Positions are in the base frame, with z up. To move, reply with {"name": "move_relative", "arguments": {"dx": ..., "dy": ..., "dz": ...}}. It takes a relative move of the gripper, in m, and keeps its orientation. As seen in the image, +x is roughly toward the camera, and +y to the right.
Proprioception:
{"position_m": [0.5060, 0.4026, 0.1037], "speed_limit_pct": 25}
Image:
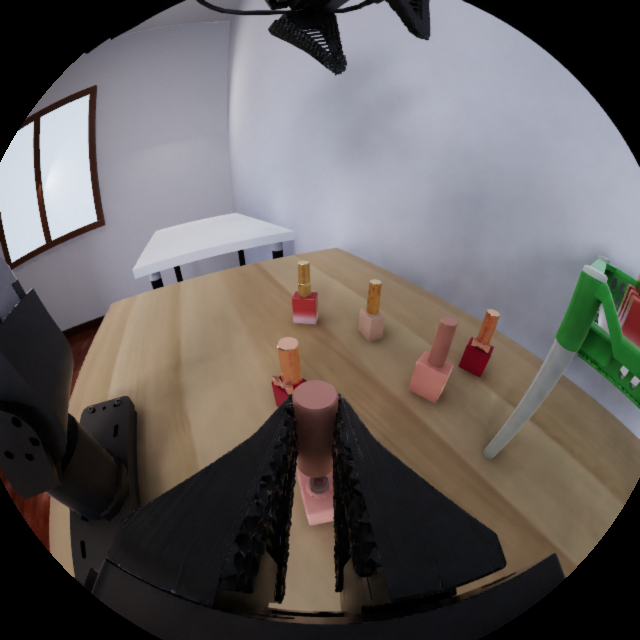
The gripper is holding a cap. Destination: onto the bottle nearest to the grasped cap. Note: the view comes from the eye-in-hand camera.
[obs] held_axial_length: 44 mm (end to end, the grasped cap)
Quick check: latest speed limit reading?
25%
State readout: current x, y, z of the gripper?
[0.5060, 0.4026, 0.1037]
